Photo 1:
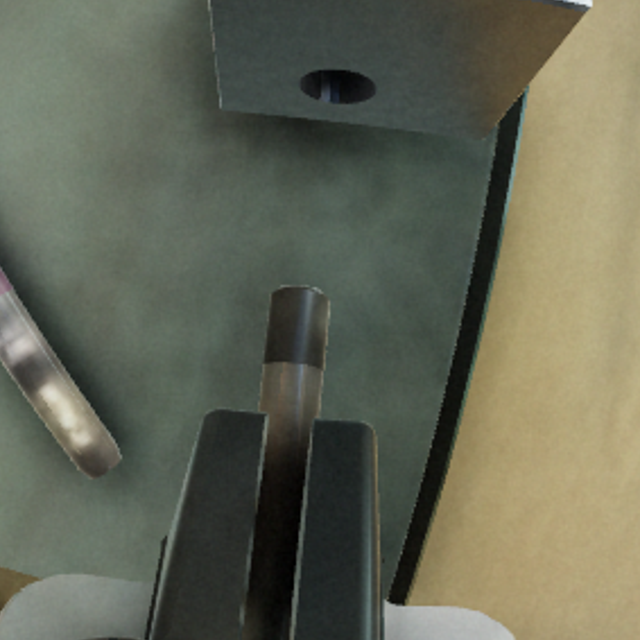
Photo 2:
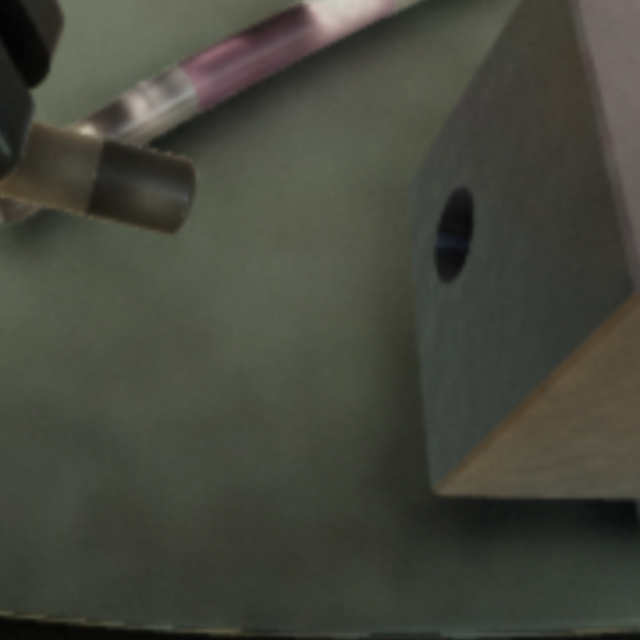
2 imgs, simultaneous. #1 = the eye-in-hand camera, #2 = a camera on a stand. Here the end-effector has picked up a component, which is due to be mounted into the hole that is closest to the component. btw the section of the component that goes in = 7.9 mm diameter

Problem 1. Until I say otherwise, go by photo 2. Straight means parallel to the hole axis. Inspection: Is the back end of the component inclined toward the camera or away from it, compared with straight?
The back end is inclined 6° toward the camera.

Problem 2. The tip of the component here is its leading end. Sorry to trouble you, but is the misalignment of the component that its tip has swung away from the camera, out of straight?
Yes

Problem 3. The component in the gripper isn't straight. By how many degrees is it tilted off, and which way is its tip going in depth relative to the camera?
6°, tip away from the camera

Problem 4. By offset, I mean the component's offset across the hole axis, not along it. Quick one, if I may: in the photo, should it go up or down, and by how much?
Up, 1 mm

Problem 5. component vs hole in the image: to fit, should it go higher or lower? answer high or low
high

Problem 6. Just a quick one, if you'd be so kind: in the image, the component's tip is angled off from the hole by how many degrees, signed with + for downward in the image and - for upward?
+5°

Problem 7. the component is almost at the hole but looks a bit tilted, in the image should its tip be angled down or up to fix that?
its tip should be angled up.

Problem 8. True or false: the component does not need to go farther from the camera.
True

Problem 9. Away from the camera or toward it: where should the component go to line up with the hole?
Toward it

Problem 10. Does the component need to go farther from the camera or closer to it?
Closer to the camera, by 5 mm.
